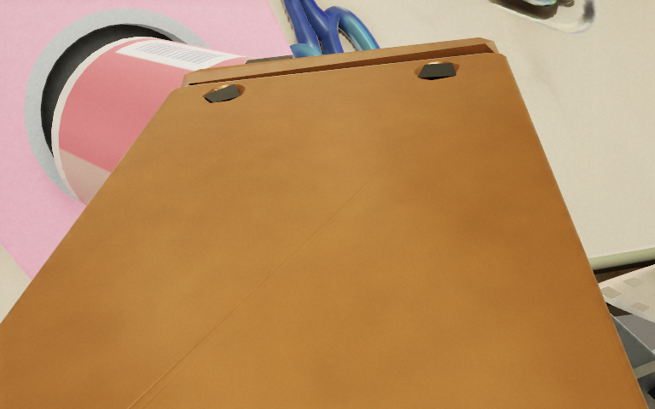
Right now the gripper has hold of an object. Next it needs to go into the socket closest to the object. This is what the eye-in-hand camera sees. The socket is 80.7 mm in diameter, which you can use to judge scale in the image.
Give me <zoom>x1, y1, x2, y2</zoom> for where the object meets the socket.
<zoom>0, 0, 340, 340</zoom>
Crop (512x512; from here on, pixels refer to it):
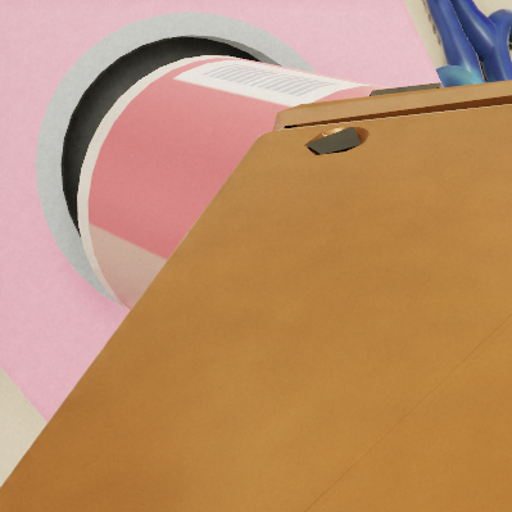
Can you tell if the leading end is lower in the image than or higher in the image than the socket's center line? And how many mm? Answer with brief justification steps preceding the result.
Leading end at (216,198), socket at (207,174)
Gap along the axis ≈ 17.1 mm
Pushed straight in, it lands at (201,192)
Its miss has a component of 19.2 px toward the bottom of the picture
Scale that way ≈ 3.31 px/mm
Offset = 19.2 / 3.31 = 5.8 mm
=> Lower, 5.8 mm
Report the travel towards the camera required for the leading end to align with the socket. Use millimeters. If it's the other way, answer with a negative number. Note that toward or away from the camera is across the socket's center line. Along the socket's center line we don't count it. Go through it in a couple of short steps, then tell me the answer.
Leading end at (216,198), socket at (207,174)
Gap along the axis ≈ 17.1 mm
Pushed straight in, it lands at (201,192)
Its miss has a component of 0.2 px nearer to the camera
Scale that way ≈ 3.37 px/mm
Offset = 0.2 / 3.37 = 0.1 mm
=> -0.1
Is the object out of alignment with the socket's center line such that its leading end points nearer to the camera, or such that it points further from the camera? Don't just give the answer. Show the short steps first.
Leading end at (216,198)
10 mm back along its center line: (235,206)
If it were straight, that would be at (226,202)
The difference has a component of 10.9 px further from the camera
At about 3.58 px/mm, that's 10.9 / 3.58 = 3.0 mm
Its rear end leans asin(3.0 / 10) = 17° that way, so its leading end points nearer to the camera
=> Nearer
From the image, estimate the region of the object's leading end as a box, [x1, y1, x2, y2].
[77, 56, 326, 331]
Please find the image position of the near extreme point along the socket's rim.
(69,120)
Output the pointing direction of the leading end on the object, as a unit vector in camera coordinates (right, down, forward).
[-0.74, -0.28, 0.62]
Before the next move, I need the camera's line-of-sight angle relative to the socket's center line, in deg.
15°
